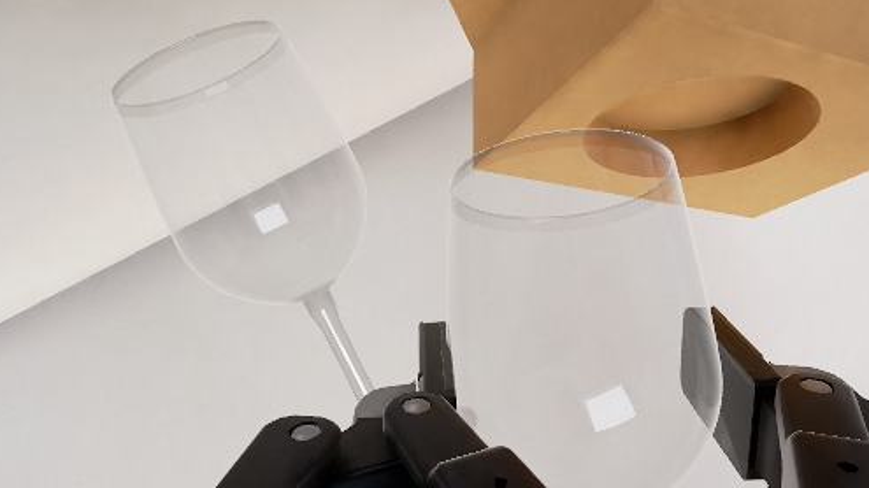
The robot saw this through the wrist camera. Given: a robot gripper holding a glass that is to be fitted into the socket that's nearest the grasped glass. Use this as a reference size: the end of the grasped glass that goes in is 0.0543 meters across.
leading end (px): (559,179)
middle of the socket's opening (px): (695,134)
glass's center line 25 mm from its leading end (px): (569,281)
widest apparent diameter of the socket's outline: 241 px
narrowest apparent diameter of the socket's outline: 97 px
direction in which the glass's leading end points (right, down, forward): [-0.04, -0.95, 0.32]
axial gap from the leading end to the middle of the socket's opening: 15.1 mm
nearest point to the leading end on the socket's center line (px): (701,190)
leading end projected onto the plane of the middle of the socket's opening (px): (556,121)

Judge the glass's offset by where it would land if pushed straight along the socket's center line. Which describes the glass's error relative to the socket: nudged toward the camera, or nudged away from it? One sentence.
It's nudged toward the camera.

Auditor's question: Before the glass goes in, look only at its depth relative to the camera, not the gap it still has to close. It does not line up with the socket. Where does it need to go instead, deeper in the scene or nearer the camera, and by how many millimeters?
Deeper in the scene, 15.3 mm

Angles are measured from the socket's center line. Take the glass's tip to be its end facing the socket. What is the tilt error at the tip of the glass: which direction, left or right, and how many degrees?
Left, 3°

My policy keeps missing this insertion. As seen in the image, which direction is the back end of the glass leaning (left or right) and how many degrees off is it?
Right, 3 degrees
